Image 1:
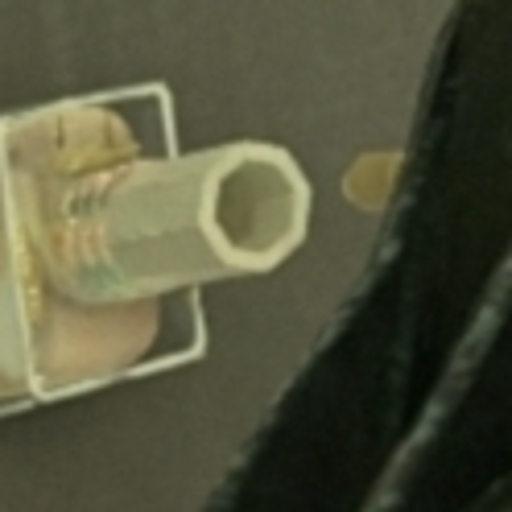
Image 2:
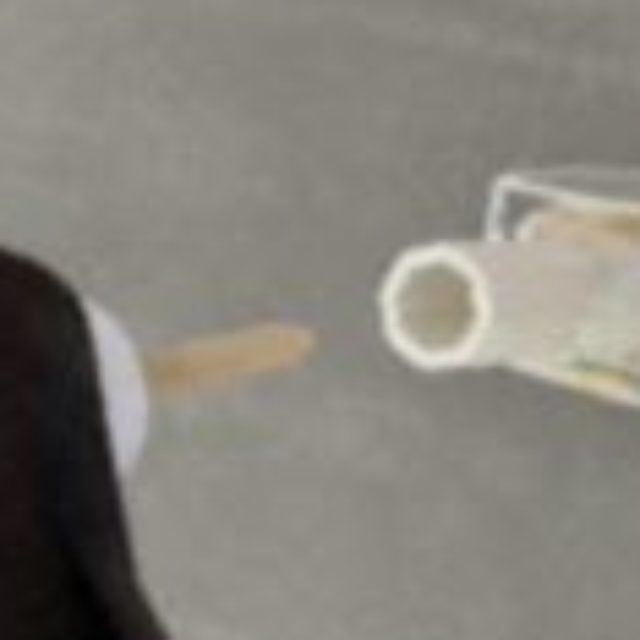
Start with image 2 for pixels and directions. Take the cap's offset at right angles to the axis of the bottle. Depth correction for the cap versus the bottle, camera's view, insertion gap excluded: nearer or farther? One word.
nearer

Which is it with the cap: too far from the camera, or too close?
Too far from the camera, 0.7 mm.

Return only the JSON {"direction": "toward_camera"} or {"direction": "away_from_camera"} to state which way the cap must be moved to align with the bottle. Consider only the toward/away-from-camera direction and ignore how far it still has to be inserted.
{"direction": "toward_camera"}

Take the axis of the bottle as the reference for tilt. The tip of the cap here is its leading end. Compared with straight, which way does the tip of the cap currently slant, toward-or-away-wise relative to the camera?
Toward the camera

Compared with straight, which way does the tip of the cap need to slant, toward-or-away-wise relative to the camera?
Away from the camera

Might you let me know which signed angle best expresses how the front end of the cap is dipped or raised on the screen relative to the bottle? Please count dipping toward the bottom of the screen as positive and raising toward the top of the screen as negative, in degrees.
-6°

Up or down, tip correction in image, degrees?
Down 6°

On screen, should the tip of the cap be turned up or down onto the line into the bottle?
down

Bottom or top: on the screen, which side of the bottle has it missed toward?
bottom
